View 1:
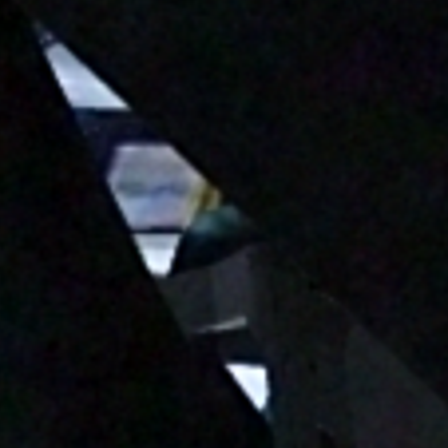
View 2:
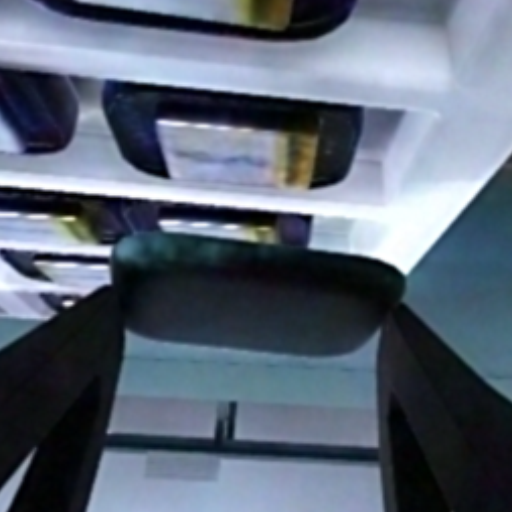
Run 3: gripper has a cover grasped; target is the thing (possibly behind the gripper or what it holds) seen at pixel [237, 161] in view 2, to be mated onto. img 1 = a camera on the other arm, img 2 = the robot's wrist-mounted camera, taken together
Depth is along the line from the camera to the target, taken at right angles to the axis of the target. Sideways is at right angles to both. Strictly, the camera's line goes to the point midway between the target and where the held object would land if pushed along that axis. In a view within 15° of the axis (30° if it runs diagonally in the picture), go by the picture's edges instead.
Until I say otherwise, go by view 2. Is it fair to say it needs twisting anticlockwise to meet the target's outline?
Yes
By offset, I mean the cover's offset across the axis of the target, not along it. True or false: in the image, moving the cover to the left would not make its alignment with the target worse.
True
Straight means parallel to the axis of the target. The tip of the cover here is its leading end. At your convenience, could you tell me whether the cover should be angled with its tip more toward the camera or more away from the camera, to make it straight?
Toward
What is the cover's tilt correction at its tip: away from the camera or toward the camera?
The tip needs 10.4° toward the camera.
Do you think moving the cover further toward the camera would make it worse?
Yes
